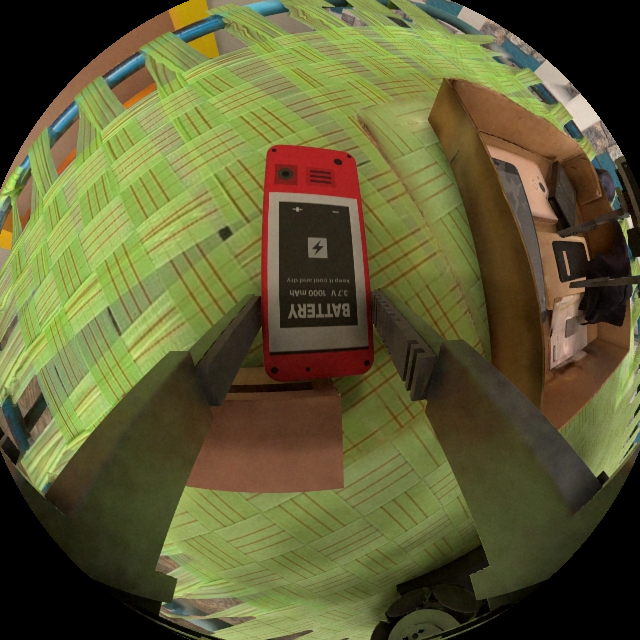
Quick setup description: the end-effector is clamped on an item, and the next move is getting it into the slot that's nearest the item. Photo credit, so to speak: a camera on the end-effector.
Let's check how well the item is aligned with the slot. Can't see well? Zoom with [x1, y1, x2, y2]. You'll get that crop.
[120, 110, 480, 470]
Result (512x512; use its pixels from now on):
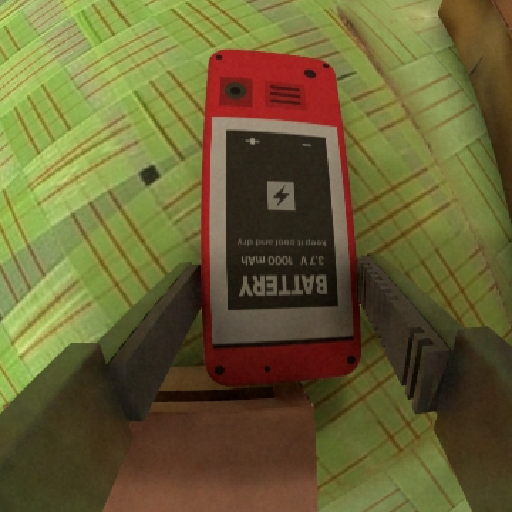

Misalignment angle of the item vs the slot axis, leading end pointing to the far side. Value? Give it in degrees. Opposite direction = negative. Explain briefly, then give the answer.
If it were straight, the item would be seen about 77° from end-on
It's seen about 80° from end-on
Its rear end leans 80 - 77 = 3° to the far side, so its leading end points to the near side
So: -3

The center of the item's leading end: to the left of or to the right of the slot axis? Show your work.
Leading end at (284, 379), slot at (197, 395)
Gap along the axis ≈ 3.6 mm
Pushed straight in, it lands at (284, 391)
Its miss has a component of 88.2 px right
Scale that way ≈ 3.36 px/mm
Offset = 88.2 / 3.36 = 26.3 mm
So: right

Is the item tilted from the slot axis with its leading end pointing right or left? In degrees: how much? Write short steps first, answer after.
Leading end at (284, 379)
50 mm back along its center line: (277, 213)
If it were straight, that would be at (274, 211)
The difference has a component of 3.3 px right
At about 3.29 px/mm, that's 3.3 / 3.29 = 1.0 mm
Its rear end leans asin(1.0 / 50) = 1° that way, so its leading end points left
So: left, 1 degree

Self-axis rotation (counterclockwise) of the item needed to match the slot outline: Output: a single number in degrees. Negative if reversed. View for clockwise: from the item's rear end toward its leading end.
-9

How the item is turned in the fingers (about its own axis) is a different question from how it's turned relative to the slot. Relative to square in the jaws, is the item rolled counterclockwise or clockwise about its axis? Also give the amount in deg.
counterclockwise, 14 degrees

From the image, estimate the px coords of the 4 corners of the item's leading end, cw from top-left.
(214, 380), (339, 370), (355, 376), (216, 388)

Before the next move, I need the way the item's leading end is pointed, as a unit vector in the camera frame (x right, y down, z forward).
[0.04, 1.00, -0.06]
